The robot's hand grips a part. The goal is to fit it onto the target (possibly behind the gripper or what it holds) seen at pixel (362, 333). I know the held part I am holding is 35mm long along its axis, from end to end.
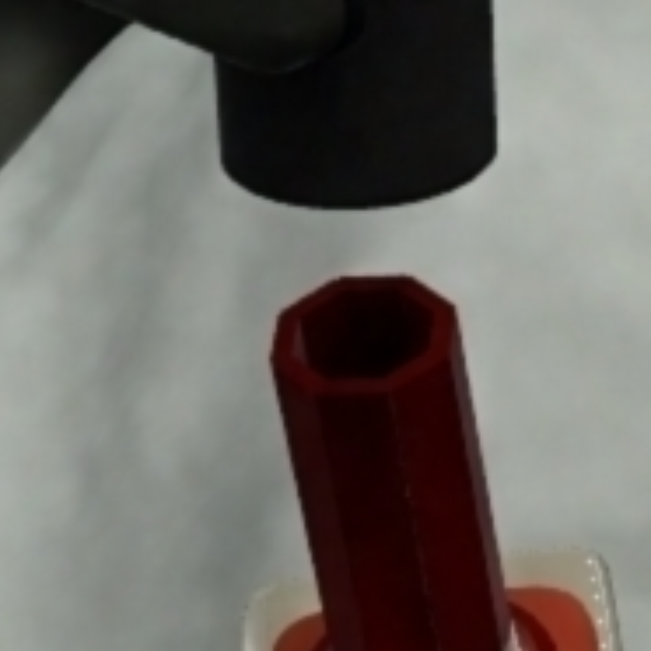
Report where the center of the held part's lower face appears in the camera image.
(358, 155)

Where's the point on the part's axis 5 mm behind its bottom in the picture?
(354, 80)

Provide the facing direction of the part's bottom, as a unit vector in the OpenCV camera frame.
[0.10, 0.91, 0.40]

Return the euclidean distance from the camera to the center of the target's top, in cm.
28.7 cm

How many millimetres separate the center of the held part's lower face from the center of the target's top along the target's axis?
22.3 mm

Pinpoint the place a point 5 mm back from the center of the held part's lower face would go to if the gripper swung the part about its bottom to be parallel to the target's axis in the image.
(346, 91)

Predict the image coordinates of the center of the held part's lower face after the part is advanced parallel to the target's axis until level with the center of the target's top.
(409, 427)

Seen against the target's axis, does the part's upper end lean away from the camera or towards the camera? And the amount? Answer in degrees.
14° away

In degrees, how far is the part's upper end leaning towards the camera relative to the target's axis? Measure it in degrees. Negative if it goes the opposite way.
-14

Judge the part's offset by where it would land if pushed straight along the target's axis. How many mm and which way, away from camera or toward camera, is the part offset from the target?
10.2 mm toward the camera.

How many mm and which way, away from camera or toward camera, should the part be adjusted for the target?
10.2 mm away from the camera.

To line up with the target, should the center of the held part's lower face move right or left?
left

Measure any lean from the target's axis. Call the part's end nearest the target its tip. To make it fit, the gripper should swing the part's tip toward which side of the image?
Right

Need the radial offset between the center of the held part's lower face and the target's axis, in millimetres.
10.3
